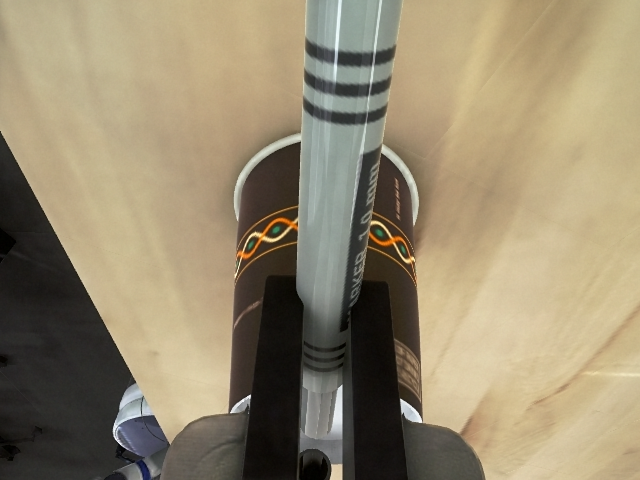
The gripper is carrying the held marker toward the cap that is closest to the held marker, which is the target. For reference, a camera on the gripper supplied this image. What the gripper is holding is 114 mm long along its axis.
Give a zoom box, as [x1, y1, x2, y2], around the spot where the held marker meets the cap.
[210, 290, 400, 480]
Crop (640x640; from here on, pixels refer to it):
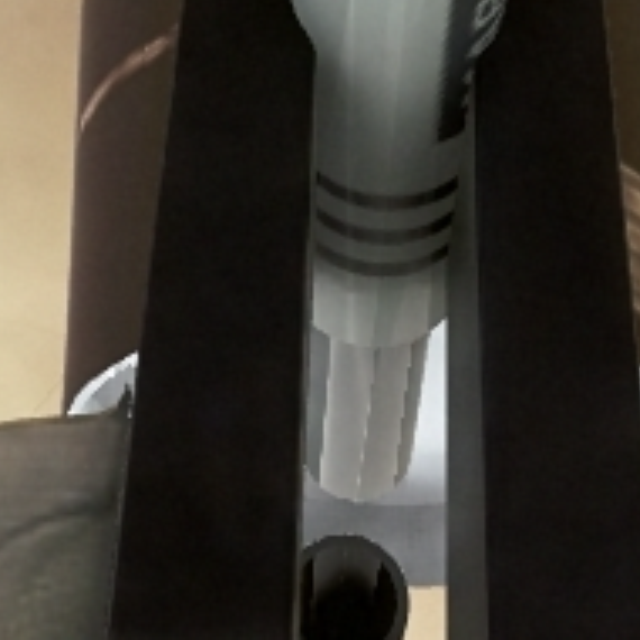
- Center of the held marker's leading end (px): (357, 445)
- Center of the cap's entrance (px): (344, 600)
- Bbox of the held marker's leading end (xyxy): [301, 392, 412, 501]
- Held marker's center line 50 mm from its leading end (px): (393, 41)
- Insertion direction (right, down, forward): [-0.06, 0.73, 0.68]
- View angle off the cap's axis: 19 degrees
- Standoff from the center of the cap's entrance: 35 mm
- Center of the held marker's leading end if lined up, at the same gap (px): (365, 442)
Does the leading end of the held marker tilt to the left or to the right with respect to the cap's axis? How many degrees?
Right, 1 degree
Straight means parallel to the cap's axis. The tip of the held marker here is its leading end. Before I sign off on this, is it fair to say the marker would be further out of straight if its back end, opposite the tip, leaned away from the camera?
Yes
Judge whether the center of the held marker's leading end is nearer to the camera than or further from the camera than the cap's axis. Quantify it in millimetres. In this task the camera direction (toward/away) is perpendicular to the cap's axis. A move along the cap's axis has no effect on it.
0 mm
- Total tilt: 2 degrees
